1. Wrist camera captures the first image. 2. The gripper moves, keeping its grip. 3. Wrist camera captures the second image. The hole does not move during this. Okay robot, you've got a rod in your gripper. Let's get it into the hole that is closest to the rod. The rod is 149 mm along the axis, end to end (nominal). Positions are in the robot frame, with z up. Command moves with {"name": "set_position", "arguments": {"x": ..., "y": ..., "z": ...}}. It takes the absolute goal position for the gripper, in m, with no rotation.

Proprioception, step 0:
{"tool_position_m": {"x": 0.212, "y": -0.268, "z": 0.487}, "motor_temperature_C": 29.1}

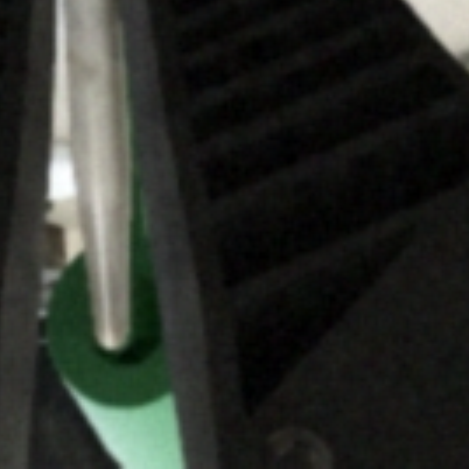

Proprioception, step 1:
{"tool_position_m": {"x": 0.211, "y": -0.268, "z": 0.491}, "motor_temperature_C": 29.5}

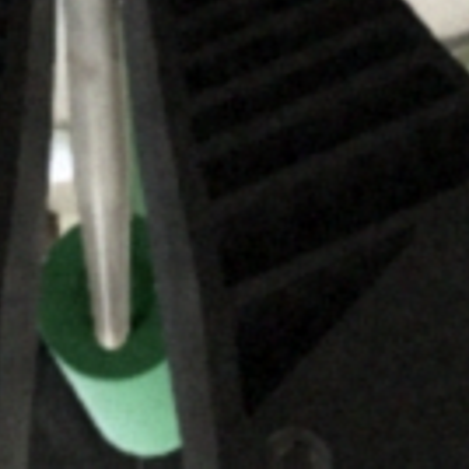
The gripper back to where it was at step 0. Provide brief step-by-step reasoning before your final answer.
Now at {"x": 0.211, "y": -0.268, "z": 0.491}
Move by {"x": 0.001, "y": 0.000, "z": -0.004}
x: 0.211 + 0.001 = 0.212
y: -0.268 + 0.000 = -0.268
z: 0.491 - 0.004 = 0.487
Final answer: {"name": "set_position", "arguments": {"x": 0.212, "y": -0.268, "z": 0.487}}
